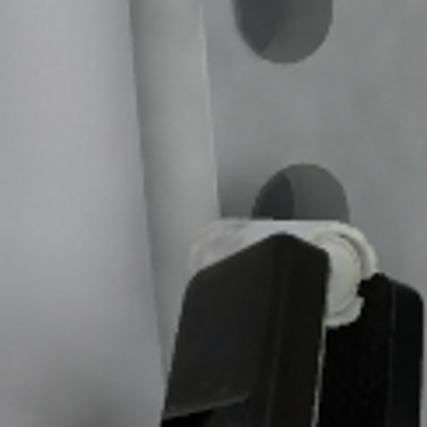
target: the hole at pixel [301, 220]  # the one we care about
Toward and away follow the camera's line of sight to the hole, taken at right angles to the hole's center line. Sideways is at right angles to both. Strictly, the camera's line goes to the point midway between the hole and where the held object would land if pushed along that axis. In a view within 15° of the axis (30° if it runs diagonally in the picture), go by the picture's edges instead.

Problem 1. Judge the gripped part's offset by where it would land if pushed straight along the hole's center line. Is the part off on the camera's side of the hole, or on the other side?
the camera's side

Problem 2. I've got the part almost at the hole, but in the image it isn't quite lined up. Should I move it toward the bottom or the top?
top

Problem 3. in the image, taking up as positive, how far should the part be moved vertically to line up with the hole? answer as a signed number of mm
+10 mm

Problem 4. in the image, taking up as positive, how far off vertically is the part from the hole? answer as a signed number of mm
-10 mm

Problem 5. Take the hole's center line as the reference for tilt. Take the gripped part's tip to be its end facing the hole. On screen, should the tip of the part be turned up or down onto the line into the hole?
up

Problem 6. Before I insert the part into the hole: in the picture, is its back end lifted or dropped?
Lifted
